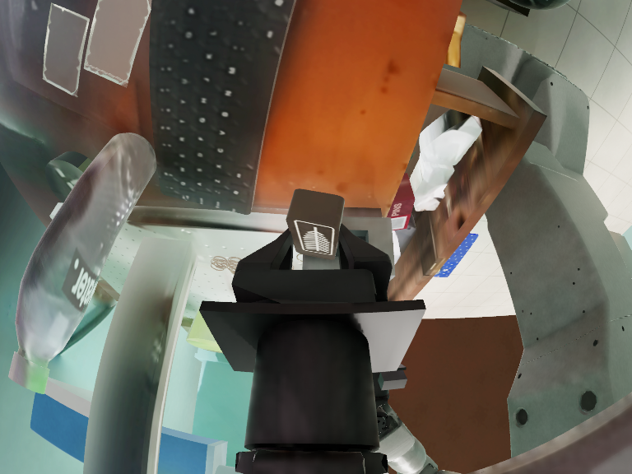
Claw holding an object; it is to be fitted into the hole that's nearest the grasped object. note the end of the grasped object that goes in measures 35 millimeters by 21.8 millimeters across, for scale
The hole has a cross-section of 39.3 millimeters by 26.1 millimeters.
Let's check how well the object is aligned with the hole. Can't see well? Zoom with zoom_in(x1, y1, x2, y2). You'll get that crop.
zoom_in(270, 160, 420, 310)
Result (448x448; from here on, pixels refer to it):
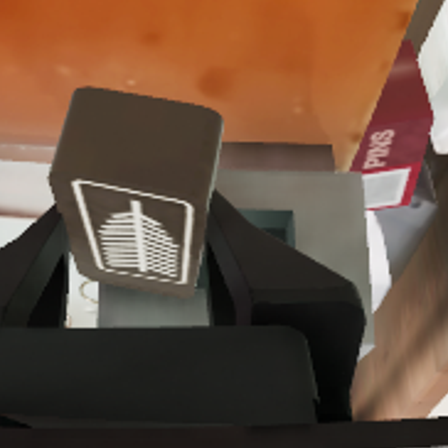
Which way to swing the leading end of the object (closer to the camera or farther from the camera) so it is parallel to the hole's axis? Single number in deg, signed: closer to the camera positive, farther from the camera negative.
0
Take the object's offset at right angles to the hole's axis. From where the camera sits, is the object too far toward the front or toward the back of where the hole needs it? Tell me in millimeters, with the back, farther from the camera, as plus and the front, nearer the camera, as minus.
-6 mm
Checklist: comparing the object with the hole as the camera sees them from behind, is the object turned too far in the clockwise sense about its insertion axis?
Yes
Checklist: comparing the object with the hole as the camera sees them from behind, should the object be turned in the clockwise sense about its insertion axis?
No
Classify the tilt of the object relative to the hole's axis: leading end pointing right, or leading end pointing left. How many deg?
right, 1°
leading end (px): (143, 256)
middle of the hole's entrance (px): (231, 248)
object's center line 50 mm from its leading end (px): (136, 186)
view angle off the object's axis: 20°
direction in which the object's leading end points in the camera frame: [0.04, 0.37, 0.93]
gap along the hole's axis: 2 mm
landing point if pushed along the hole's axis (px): (144, 258)
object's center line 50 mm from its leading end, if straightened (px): (140, 187)
